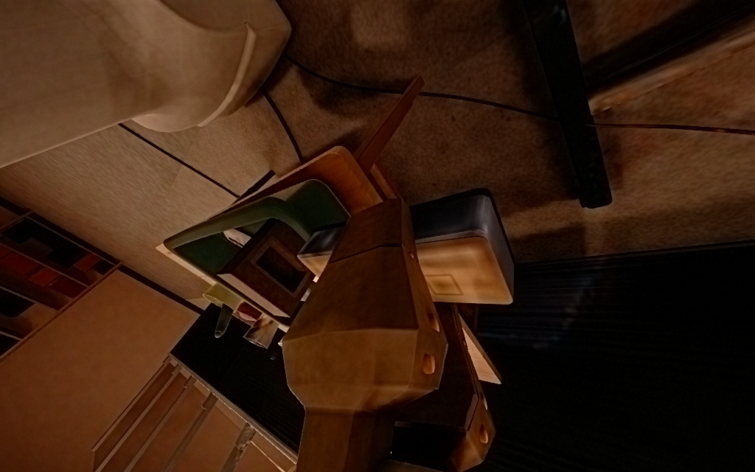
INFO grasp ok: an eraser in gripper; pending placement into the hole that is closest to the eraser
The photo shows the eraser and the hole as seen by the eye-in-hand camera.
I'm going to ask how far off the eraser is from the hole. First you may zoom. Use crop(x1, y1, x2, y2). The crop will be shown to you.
crop(120, 32, 560, 472)
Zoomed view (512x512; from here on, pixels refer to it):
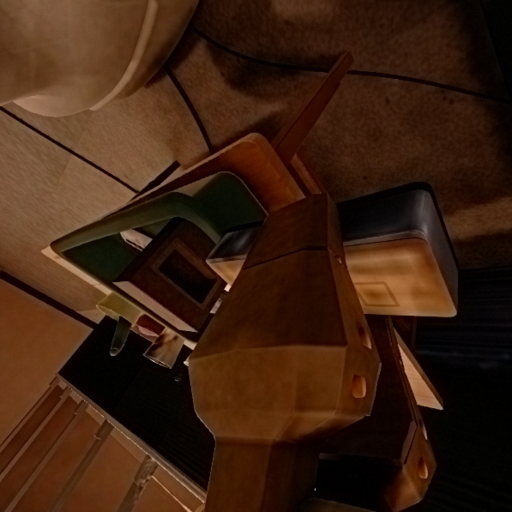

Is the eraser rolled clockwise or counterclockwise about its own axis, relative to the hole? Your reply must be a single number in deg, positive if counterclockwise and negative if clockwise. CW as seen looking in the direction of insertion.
-0.4

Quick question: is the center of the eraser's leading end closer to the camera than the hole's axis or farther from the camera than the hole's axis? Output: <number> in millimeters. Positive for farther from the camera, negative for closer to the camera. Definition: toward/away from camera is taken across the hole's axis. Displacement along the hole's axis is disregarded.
-24.7

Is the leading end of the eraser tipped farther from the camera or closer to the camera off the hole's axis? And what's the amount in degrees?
Farther, 1.2 degrees

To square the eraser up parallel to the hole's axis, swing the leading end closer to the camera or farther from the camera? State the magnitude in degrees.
Closer, 1.2 degrees

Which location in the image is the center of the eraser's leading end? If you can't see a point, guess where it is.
(241, 270)

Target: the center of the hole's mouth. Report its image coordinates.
(190, 274)

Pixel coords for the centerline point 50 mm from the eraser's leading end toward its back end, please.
(295, 265)

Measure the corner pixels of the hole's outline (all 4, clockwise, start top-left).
(179, 243), (218, 279), (201, 304), (157, 268)

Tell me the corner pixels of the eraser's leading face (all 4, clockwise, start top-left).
(228, 228), (272, 276), (254, 309), (203, 261)

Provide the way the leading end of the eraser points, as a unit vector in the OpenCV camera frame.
[-0.77, 0.13, 0.62]

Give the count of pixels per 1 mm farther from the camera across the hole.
0.9

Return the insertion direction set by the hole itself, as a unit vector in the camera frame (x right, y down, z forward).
[-0.79, 0.13, 0.60]

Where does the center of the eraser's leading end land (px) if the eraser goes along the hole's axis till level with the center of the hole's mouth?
(166, 276)

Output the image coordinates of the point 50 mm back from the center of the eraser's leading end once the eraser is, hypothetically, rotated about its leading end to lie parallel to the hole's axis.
(296, 265)
